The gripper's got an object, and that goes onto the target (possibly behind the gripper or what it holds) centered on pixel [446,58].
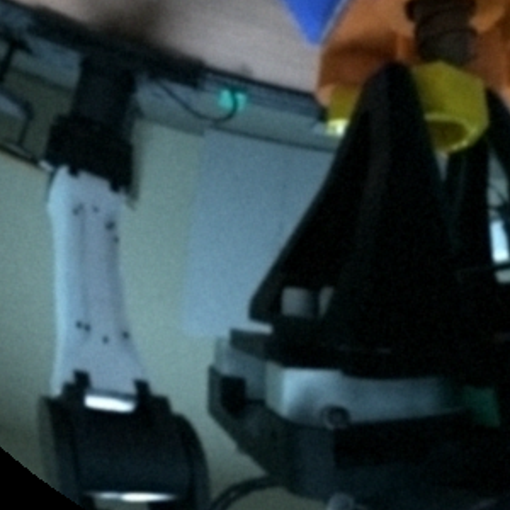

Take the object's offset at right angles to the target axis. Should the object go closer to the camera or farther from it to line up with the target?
Closer

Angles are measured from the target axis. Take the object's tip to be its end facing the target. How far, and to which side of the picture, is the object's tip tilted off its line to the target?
3° to the left

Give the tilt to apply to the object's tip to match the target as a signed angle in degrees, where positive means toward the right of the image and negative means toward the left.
+3°

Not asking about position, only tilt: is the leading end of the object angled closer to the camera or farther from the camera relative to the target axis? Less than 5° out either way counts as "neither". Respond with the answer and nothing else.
farther

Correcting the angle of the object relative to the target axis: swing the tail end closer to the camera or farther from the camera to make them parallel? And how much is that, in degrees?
6° farther
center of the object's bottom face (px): (428, 89)
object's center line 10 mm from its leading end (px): (430, 118)
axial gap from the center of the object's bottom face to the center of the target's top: 7.6 mm
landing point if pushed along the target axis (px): (427, 67)
